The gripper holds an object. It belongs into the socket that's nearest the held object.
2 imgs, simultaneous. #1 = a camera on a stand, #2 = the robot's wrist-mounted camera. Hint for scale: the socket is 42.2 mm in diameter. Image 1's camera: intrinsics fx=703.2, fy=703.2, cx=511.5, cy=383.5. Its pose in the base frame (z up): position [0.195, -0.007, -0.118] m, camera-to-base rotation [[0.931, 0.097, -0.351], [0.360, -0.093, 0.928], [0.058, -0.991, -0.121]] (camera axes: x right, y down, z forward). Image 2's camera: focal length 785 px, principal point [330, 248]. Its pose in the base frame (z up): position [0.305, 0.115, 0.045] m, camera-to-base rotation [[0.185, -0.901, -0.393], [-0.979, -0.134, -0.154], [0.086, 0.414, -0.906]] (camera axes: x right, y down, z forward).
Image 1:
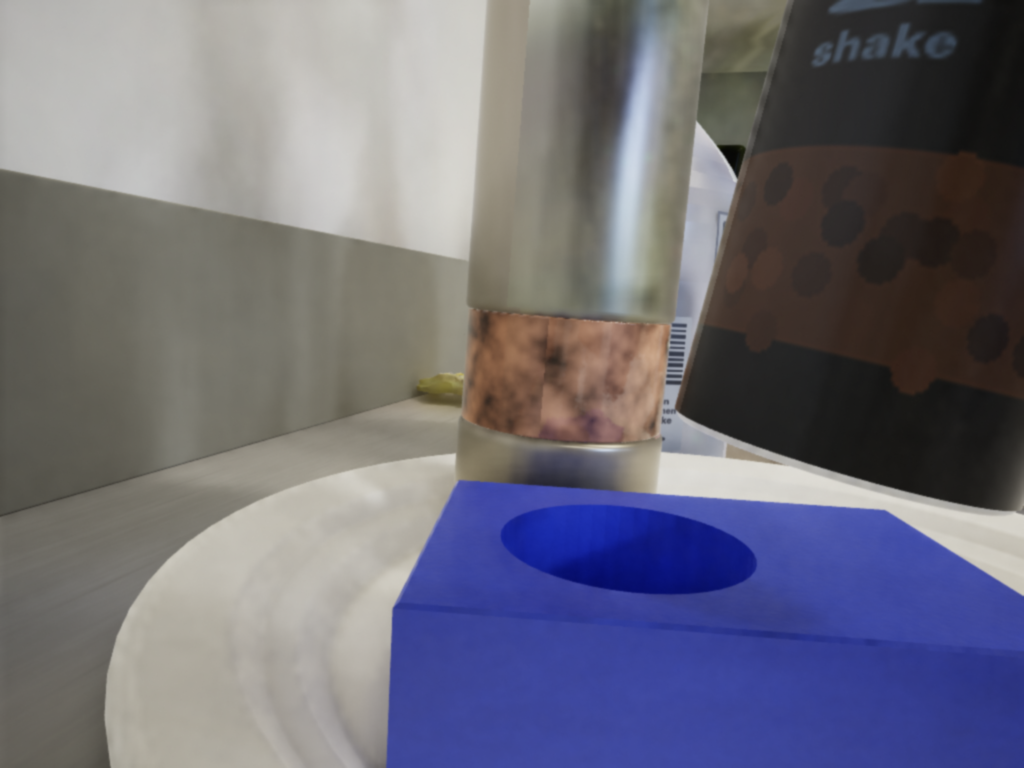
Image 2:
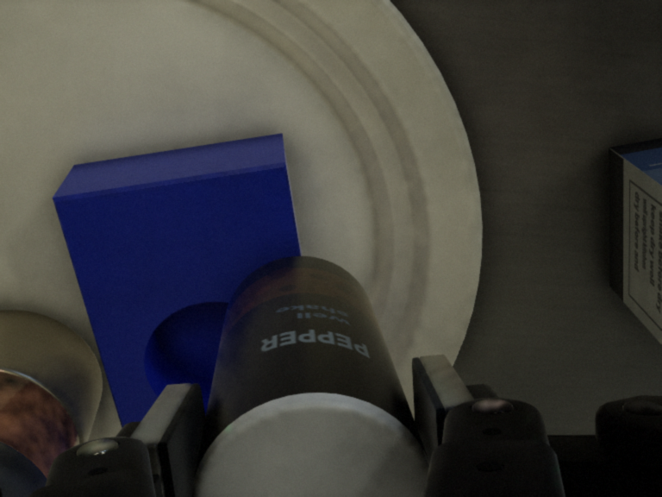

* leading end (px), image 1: [830, 457]
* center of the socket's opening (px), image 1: [625, 541]
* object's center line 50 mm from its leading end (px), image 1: [957, 46]
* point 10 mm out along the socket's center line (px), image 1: [629, 484]
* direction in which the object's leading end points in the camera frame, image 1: [-0.23, 0.96, 0.13]
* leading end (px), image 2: [299, 327]
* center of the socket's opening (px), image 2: [215, 363]
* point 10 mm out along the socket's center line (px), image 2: [214, 382]
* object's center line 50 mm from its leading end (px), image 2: [306, 412]
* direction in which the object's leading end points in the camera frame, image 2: [-0.07, -0.25, 0.97]
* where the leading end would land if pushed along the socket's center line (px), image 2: [296, 288]
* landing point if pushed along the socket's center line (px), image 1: [810, 626]

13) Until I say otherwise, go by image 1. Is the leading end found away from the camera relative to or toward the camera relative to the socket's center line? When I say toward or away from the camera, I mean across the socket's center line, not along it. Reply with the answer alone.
toward

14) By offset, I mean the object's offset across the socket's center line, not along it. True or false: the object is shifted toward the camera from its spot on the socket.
True

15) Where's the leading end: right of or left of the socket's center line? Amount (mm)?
right, 27.0 mm

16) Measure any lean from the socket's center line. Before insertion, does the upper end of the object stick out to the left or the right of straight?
right

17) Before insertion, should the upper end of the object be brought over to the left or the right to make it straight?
left

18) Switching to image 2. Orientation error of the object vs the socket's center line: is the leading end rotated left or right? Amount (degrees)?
right, 2°

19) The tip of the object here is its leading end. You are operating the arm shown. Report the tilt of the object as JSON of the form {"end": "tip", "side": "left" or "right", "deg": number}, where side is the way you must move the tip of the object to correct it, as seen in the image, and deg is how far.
{"end": "tip", "side": "left", "deg": 2}
